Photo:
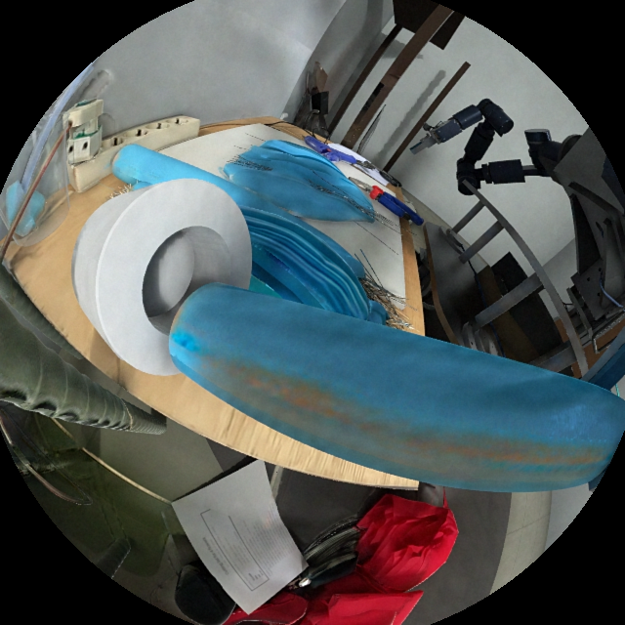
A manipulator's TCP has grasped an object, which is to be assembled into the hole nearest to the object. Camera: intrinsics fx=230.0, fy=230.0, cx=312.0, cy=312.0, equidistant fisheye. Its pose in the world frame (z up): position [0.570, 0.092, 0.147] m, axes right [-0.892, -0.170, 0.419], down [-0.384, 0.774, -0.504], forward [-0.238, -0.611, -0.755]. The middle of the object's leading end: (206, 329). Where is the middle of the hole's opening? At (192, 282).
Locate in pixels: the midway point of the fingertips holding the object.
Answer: (587, 439)
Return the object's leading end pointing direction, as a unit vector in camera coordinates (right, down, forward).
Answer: [-0.91, -0.25, 0.33]
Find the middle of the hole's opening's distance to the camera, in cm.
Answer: 8.4 cm
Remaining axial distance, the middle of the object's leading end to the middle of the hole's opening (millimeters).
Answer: 3.0 mm
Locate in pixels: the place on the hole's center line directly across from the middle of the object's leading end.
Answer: (197, 283)
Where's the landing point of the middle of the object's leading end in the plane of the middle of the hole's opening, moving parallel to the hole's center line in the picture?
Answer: (201, 326)
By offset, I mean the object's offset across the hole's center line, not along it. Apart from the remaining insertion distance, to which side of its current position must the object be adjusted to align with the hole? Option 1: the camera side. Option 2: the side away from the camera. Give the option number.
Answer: 1
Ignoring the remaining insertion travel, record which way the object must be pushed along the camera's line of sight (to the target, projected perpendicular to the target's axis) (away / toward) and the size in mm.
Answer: Toward, 12.6 mm
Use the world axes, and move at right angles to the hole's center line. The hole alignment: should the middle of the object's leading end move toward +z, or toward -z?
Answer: +z
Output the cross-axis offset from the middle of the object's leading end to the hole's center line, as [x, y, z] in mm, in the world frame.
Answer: [7.3, -6.7, 16.0]
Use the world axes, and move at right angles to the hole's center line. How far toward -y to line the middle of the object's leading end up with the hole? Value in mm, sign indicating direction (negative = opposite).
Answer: 6.7
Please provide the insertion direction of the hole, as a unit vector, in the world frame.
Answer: [0.84, -0.25, -0.49]
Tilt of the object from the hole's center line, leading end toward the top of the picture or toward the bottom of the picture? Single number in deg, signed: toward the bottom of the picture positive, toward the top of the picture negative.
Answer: 1
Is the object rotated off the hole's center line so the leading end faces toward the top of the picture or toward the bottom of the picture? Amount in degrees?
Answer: 1° down
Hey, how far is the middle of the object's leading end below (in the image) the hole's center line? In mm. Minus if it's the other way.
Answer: 14.0
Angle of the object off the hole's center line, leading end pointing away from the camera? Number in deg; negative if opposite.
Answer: 1
